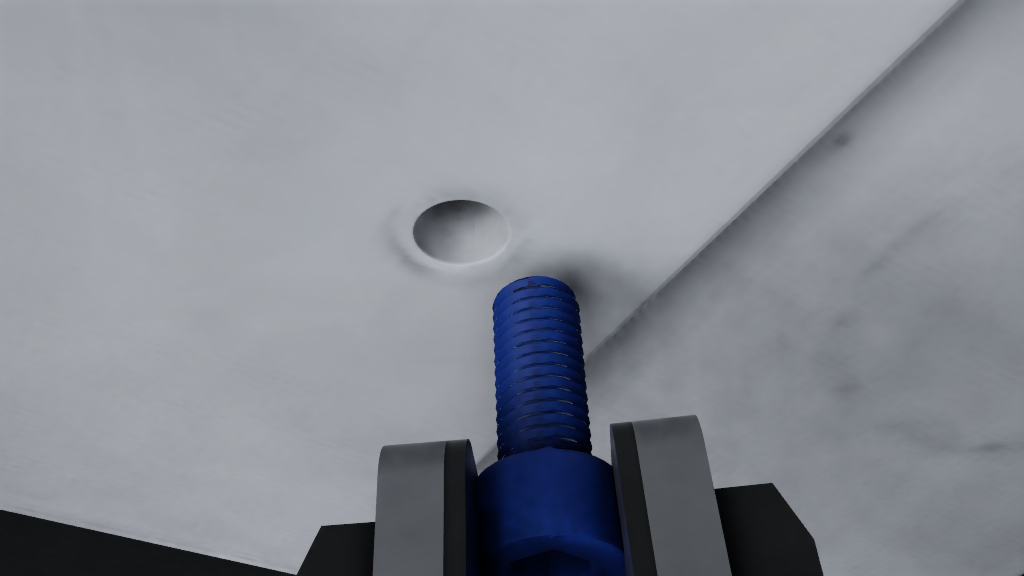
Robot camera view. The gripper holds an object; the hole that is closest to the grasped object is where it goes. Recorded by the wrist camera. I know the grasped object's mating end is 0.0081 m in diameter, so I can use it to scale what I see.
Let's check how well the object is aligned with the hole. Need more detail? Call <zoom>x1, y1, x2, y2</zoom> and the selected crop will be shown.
<zoom>260, 16, 820, 576</zoom>
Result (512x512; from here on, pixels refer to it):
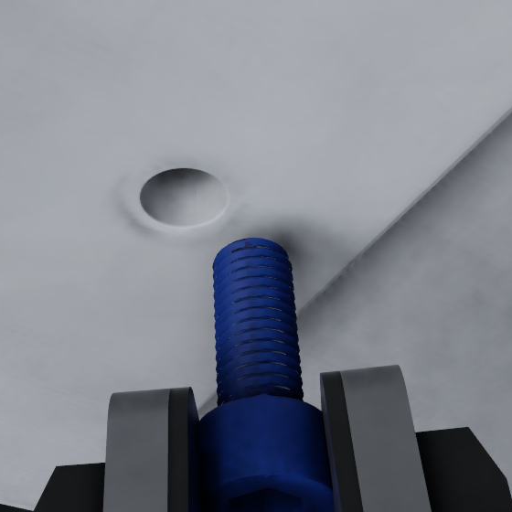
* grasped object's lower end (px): (252, 263)
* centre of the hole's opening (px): (184, 199)
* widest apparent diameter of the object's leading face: 79 px
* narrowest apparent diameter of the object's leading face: 50 px
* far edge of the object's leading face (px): (251, 287)
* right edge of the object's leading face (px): (291, 262)
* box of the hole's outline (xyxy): [141, 169, 227, 227]
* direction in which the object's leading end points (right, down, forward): [-0.03, -0.76, 0.65]
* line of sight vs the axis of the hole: 47.9°
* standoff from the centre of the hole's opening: 5.4 mm
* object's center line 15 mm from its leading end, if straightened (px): (257, 386)
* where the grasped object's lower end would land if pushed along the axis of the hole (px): (250, 224)

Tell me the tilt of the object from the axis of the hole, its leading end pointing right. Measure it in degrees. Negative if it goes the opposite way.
-0.7

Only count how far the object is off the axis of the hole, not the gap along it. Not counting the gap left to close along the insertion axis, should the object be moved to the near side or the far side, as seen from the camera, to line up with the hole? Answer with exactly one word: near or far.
near
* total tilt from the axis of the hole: 1.1°
